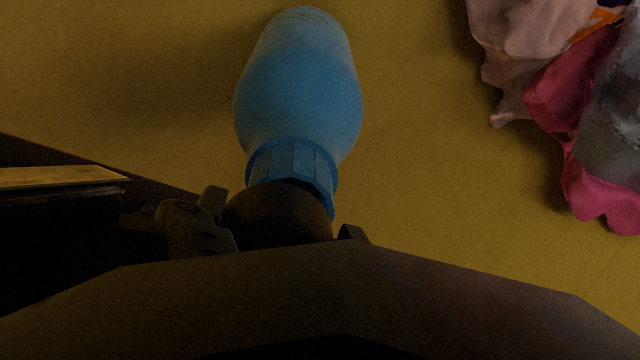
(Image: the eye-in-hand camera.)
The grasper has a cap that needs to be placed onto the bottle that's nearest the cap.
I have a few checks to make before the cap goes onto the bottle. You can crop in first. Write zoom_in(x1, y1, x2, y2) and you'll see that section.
zoom_in(160, 110, 370, 320)
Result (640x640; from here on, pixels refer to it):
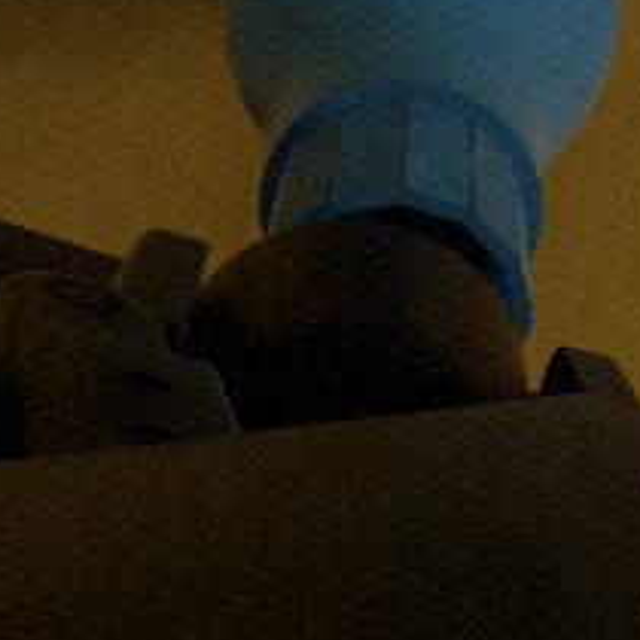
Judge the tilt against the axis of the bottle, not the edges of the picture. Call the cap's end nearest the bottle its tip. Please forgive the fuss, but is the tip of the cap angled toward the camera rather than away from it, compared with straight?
No
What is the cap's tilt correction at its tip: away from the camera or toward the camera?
The tip needs 6° toward the camera.
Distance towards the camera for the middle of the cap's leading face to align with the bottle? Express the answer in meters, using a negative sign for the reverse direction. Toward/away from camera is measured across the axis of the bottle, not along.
-0.0002
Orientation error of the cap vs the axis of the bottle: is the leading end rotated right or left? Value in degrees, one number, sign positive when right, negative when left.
0
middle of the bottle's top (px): (392, 313)
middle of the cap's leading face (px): (349, 383)
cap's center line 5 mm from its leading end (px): (346, 405)
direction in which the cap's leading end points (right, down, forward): [-0.03, -0.36, 0.93]
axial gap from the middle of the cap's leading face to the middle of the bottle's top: 0.0154 m
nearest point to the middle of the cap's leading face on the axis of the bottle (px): (387, 388)
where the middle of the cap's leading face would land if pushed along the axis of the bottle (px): (357, 308)
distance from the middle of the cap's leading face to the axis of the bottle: 0.0041 m
